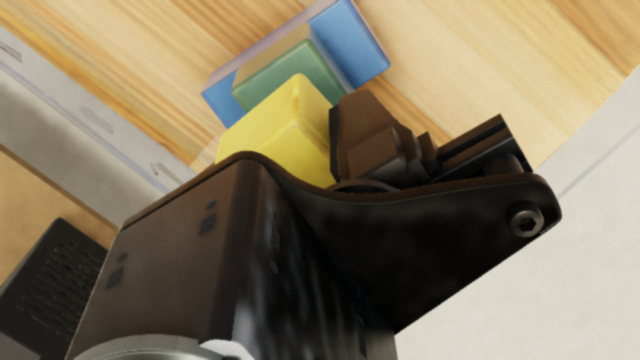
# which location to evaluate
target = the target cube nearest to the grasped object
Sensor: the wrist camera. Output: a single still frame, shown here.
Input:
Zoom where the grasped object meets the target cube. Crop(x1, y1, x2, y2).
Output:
crop(100, 0, 410, 310)
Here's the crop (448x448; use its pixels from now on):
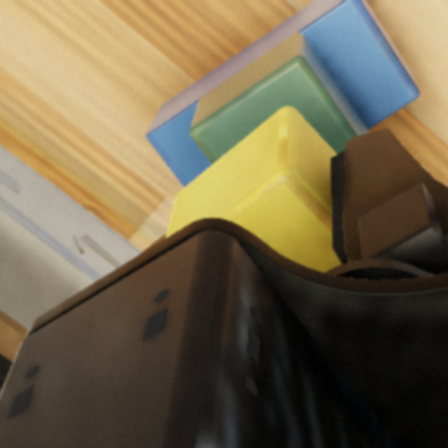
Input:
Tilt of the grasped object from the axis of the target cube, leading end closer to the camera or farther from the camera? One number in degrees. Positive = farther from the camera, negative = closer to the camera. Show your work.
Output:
If it were straight, the grasped object would be seen about 19° from end-on
It's seen about 27° from end-on
Its tail end leans 27 - 19 = 8° farther from the camera, so its leading end points closer to the camera
Answer: -8
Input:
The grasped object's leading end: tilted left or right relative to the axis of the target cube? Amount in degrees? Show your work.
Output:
Leading end at (283, 205)
10 mm back along its center line: (282, 230)
If it were straight, that would be at (282, 223)
The difference has a component of 0.2 px left
At about 5.58 px/mm, that's 0.2 / 5.58 = 0.0 mm
Its tail end leans asin(0.0 / 10) = 0° that way
Answer: 0°
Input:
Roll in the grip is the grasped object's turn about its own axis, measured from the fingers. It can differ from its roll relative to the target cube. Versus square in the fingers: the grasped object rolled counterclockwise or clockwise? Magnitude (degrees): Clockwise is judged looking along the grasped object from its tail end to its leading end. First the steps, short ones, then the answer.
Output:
Across its leading end, its midline runs from (225, 250) to (344, 157)
Square in the fingers, that would run from (218, 243) to (350, 165)
So it's rolled about 7° counterclockwise
Answer: counterclockwise, 7°
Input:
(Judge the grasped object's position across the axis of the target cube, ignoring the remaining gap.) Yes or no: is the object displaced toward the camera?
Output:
No
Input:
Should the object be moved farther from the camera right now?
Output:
No
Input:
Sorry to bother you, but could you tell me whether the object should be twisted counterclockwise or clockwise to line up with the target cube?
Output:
Clockwise
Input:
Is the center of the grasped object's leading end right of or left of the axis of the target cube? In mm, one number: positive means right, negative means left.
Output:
-0.1
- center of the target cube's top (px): (284, 152)
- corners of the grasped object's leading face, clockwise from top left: (169, 197), (289, 98), (395, 213), (277, 301)
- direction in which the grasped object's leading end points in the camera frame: [-0.02, -0.50, 0.87]
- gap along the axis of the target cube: 27.3 mm
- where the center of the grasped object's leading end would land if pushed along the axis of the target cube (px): (283, 163)
